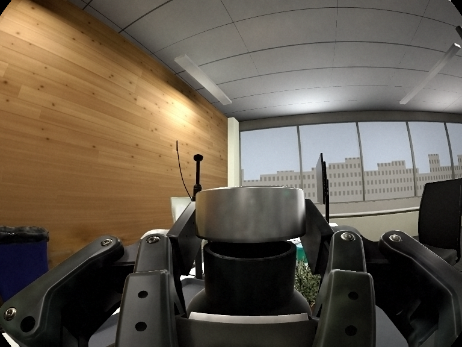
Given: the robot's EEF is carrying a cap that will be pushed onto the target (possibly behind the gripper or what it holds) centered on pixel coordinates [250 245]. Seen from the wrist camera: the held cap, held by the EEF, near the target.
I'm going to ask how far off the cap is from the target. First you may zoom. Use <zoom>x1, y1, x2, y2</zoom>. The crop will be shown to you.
<zoom>190, 150, 380, 340</zoom>
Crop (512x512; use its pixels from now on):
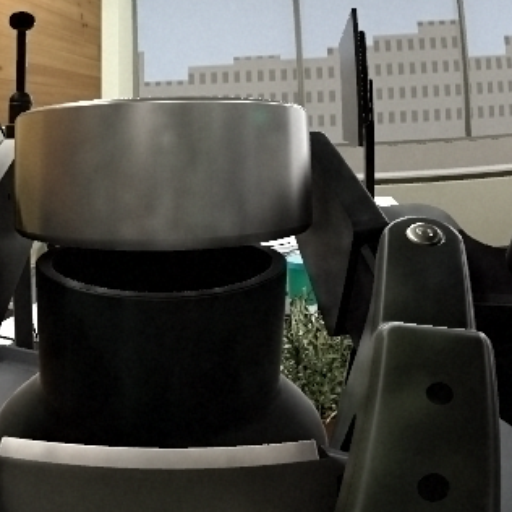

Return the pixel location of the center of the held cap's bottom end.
(163, 233)

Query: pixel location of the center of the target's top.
(161, 258)

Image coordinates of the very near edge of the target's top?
(160, 298)

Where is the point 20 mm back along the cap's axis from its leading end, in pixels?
(162, 130)

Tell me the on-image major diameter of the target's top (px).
252 px

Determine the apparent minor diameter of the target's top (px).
64 px

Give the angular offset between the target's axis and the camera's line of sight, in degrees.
76°

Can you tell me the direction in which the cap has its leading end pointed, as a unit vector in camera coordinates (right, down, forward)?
[0.00, 0.97, -0.23]

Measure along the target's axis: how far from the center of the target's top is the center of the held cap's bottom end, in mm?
5 mm

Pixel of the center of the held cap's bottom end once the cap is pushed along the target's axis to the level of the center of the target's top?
(163, 259)

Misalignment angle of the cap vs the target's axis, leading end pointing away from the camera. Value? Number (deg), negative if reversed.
-6

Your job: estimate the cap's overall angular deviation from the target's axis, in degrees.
6°
